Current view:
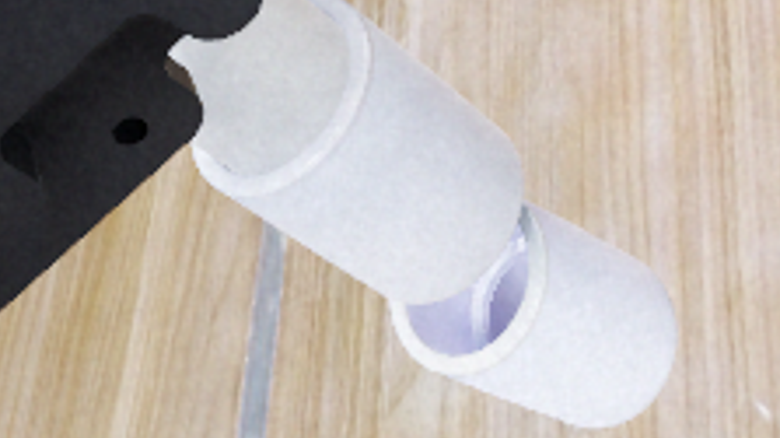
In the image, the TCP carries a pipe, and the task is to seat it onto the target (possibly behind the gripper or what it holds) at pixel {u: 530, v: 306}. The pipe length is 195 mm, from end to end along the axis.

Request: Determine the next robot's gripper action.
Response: Tilt the pipe's tail end 6.8° toward the bottom of the picture, pivoting on its leading end. Shift the pipe 8.6 mm toward the bottom of the picture and 4.4 mm away from the viewer. Then guide it straight on.
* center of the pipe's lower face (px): (437, 207)
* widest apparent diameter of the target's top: 150 px
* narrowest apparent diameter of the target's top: 120 px
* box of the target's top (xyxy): [470, 235, 594, 382]
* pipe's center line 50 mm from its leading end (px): (246, 68)
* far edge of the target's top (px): (477, 280)
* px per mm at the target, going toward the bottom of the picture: 5.5
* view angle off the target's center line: 37.9°
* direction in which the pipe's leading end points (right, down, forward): [0.64, 0.52, 0.57]
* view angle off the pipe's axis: 42.0°
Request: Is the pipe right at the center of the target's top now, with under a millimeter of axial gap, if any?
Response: no
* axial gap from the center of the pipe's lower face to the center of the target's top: 37.8 mm
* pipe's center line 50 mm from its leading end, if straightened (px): (223, 102)
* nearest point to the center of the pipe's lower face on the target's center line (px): (398, 246)
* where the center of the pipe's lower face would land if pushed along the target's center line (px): (567, 271)
